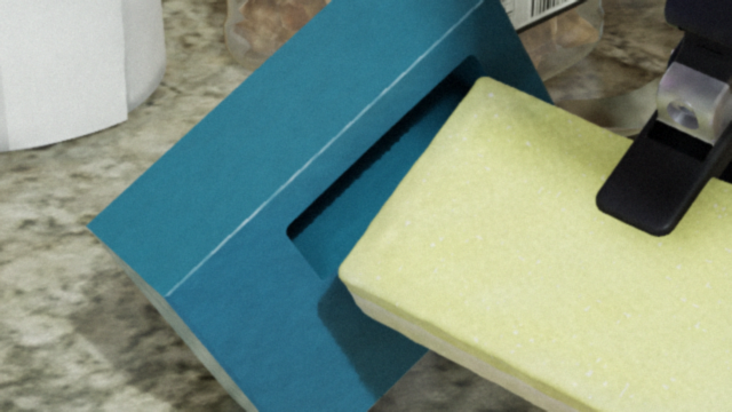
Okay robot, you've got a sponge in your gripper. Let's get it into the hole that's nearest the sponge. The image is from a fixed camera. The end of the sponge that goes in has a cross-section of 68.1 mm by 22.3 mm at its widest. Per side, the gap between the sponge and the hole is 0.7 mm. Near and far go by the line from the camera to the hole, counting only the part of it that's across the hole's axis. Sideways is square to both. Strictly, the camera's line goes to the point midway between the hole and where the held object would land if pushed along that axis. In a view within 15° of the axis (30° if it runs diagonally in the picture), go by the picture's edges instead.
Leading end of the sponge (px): (418, 189)
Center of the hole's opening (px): (397, 166)
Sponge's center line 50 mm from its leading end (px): (576, 264)
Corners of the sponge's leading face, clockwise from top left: (479, 70), (498, 117), (356, 309), (331, 268)
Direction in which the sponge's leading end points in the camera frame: [-0.77, -0.37, 0.52]
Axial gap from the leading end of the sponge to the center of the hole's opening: 11 mm
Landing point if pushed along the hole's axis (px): (392, 172)
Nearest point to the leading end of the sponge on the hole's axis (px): (422, 184)
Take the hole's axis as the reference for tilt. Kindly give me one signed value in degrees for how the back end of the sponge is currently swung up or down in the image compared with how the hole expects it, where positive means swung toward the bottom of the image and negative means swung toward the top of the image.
-8°
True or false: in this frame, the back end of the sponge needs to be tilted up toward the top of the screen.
False
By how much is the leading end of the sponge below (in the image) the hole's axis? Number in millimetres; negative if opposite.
2
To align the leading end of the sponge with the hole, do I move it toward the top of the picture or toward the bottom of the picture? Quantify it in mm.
Up, 2 mm
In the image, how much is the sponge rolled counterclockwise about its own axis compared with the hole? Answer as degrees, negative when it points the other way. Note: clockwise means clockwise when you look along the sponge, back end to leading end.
0
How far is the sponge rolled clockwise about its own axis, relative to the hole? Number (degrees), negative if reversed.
0
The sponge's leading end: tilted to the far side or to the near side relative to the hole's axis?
Near side
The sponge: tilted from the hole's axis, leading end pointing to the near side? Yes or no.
Yes
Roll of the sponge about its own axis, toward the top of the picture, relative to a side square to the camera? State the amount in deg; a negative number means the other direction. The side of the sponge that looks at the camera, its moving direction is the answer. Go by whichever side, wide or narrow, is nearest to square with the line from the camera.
22
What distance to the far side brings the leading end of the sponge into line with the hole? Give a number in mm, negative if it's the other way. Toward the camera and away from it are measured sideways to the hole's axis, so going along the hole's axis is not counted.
0
